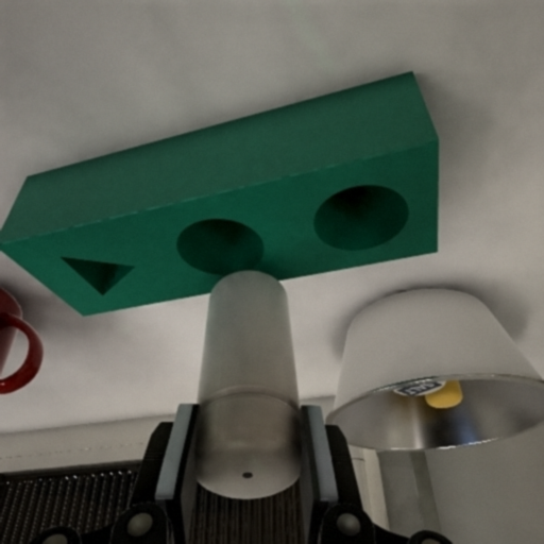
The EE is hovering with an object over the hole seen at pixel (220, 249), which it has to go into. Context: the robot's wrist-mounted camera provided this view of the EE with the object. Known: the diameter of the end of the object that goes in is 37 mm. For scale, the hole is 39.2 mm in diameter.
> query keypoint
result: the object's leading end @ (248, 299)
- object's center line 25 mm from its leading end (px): (248, 336)
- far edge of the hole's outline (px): (220, 274)
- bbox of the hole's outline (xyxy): [176, 219, 264, 274]
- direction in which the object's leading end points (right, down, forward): [-0.04, -0.58, 0.81]

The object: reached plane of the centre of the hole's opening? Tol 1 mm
no
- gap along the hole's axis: 12.9 mm
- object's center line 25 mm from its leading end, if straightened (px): (247, 347)
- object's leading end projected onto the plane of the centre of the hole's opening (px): (249, 277)

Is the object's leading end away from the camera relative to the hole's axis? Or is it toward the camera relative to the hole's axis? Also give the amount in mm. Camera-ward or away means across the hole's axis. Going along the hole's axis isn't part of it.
20.6 mm away

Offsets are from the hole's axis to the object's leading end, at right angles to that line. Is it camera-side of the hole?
No.

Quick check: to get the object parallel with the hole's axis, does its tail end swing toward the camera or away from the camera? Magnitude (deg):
18 deg away
